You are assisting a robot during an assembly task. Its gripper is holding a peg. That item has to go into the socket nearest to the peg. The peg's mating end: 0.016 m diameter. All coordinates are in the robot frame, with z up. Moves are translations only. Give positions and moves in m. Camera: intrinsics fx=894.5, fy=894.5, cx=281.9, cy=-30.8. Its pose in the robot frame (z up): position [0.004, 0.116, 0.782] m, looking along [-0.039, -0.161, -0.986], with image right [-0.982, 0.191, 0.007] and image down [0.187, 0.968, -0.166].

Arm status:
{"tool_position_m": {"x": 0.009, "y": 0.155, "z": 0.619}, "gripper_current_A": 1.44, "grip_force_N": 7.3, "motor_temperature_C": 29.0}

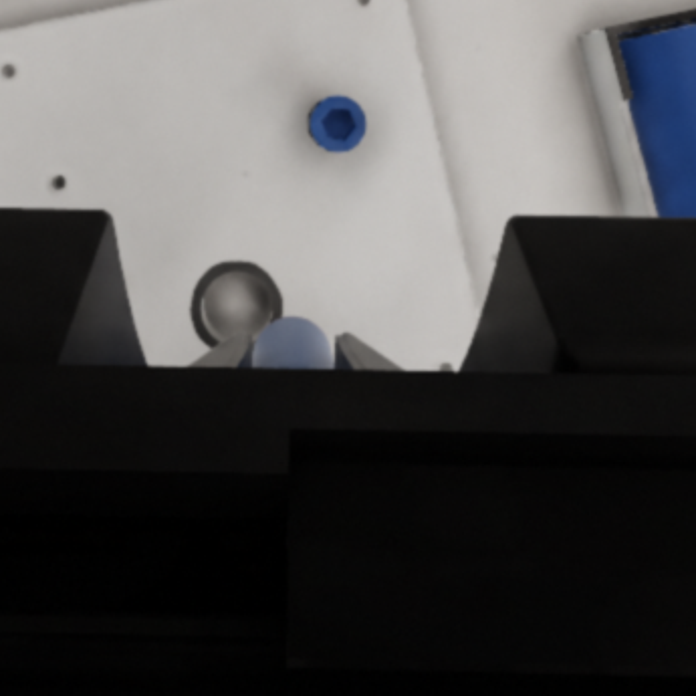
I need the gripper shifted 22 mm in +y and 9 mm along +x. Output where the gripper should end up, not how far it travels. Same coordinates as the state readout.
{"x": 0.018, "y": 0.177, "z": 0.619}
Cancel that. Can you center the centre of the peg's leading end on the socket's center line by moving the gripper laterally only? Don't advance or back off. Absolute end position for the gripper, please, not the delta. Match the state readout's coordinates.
{"x": 0.021, "y": 0.150, "z": 0.619}
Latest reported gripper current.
1.44 A
